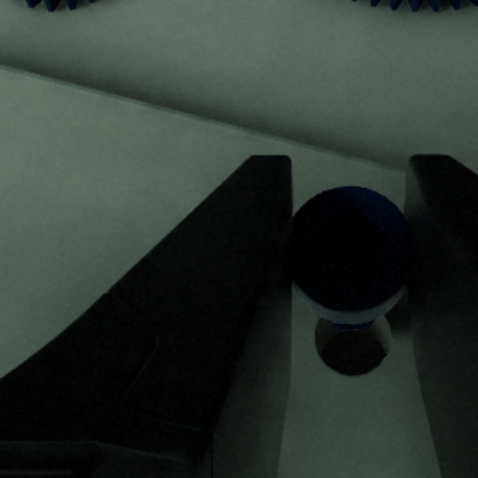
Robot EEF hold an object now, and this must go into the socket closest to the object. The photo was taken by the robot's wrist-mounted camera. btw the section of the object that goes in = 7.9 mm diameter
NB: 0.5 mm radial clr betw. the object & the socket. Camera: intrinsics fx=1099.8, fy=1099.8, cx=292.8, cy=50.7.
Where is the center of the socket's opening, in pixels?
(353, 336)

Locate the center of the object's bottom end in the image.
(350, 296)

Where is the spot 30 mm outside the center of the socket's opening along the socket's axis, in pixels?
(350, 255)

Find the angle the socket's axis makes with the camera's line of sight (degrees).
15

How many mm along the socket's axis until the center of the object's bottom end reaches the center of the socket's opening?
Can't tell exactly from nearly end-on: probably 0 to 11 mm. A side view would settle it.

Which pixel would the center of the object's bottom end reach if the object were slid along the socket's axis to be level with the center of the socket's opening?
(351, 306)

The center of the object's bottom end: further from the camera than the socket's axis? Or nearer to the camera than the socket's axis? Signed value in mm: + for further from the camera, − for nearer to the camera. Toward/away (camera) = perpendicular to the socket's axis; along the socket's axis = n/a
+3.7

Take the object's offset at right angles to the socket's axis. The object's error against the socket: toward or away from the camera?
Away

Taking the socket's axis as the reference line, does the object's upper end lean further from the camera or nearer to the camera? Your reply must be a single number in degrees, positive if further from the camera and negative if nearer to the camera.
-7

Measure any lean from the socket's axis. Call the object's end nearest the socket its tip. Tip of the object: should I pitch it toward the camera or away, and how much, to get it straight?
Toward, 7°
